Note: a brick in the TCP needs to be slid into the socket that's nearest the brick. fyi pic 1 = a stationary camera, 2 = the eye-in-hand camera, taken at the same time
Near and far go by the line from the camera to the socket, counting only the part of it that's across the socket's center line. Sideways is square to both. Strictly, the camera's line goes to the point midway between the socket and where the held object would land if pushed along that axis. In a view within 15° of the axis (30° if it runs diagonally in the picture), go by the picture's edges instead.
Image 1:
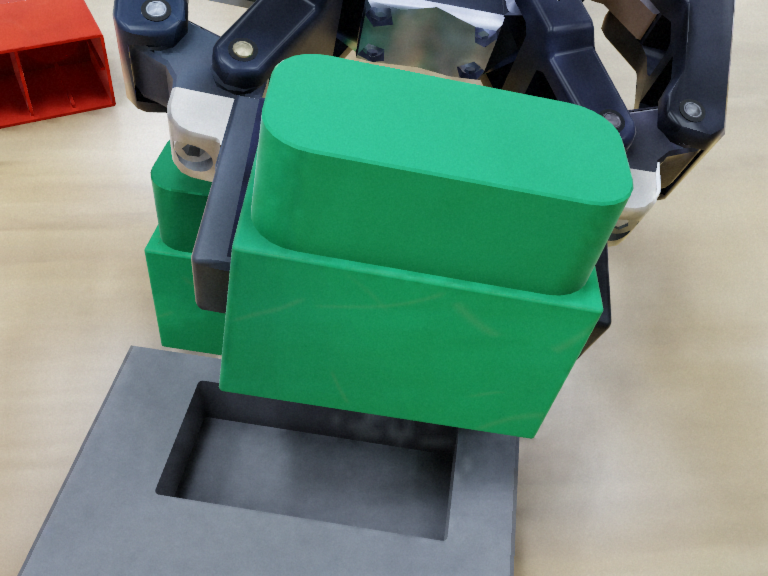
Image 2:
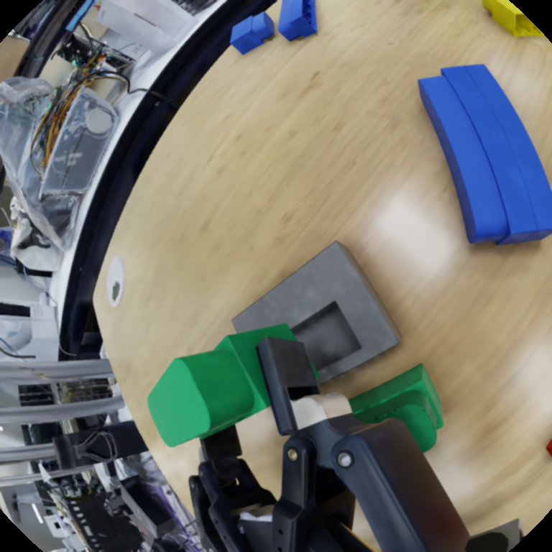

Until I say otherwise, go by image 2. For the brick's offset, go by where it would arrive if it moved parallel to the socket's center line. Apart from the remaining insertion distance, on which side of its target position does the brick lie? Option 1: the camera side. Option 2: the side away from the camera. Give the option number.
2

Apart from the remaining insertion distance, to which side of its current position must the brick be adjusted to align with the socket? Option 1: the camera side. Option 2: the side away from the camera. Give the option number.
1

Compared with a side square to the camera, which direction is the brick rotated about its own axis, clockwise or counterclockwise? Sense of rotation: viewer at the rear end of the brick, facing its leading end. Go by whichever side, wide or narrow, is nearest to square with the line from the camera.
counterclockwise

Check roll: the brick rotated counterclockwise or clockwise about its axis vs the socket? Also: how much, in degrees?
counterclockwise, 6 deg

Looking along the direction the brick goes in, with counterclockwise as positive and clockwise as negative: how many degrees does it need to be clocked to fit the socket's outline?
-6°

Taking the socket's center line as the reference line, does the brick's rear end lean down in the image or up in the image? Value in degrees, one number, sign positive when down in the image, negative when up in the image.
1

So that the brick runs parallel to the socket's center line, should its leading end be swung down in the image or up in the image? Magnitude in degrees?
down, 1 deg

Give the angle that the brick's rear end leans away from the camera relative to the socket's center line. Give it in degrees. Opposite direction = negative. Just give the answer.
8

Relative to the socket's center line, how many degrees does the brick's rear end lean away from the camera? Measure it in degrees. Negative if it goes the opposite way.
8

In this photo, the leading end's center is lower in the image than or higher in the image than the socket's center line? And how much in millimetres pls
lower, 6 mm

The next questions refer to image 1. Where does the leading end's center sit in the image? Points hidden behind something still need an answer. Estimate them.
(383, 355)

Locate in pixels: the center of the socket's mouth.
(314, 455)

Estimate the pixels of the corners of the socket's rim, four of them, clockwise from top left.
(199, 379), (460, 419), (447, 541), (153, 493)

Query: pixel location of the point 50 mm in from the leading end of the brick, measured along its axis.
(439, 164)

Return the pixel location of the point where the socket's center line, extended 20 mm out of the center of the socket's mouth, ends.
(314, 400)

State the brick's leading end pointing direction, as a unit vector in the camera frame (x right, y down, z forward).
[-0.19, 0.69, 0.69]

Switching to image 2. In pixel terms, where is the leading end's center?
(265, 376)

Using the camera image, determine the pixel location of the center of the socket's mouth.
(306, 349)

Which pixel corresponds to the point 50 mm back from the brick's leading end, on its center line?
(187, 405)

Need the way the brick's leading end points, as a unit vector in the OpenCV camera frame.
[0.63, 0.01, 0.78]

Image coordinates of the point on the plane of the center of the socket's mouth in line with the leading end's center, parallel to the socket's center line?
(293, 364)

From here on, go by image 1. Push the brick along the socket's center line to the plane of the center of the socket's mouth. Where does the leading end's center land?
(375, 447)

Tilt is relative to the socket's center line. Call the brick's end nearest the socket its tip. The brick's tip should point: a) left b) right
b

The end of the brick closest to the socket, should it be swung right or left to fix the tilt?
It should be swung right.
